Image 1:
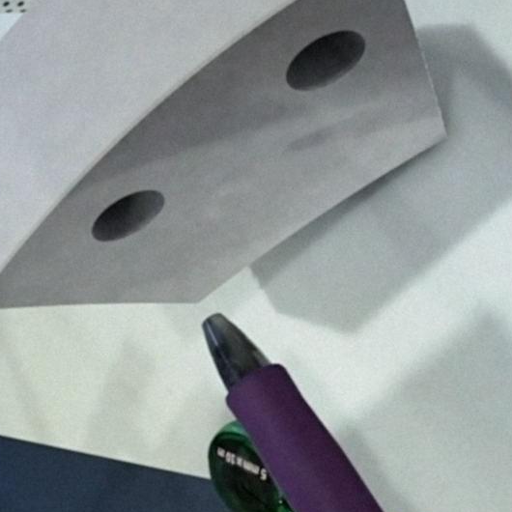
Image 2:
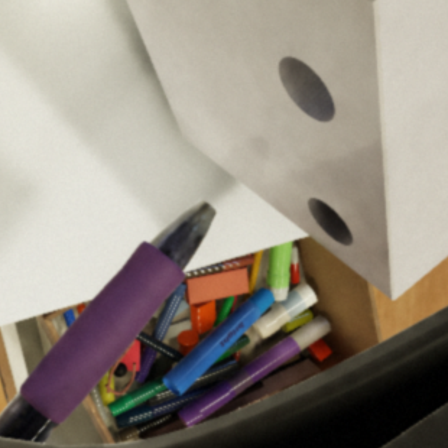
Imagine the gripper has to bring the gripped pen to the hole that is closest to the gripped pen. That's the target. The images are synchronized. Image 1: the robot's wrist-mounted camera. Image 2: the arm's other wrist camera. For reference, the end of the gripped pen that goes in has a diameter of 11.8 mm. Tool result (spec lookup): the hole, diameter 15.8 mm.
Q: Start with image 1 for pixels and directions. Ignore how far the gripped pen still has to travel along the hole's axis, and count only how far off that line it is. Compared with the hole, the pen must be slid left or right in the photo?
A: Left
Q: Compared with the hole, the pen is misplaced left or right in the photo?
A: Right
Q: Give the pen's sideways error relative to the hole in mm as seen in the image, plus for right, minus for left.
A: +3.7 mm
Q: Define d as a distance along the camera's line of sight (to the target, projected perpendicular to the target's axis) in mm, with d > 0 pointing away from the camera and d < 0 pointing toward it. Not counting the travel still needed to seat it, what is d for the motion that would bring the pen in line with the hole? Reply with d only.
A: 4.6
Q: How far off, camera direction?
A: 4.6 mm too close to the camera.
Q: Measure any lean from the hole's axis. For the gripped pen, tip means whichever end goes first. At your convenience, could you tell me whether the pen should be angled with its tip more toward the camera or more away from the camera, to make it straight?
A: Toward
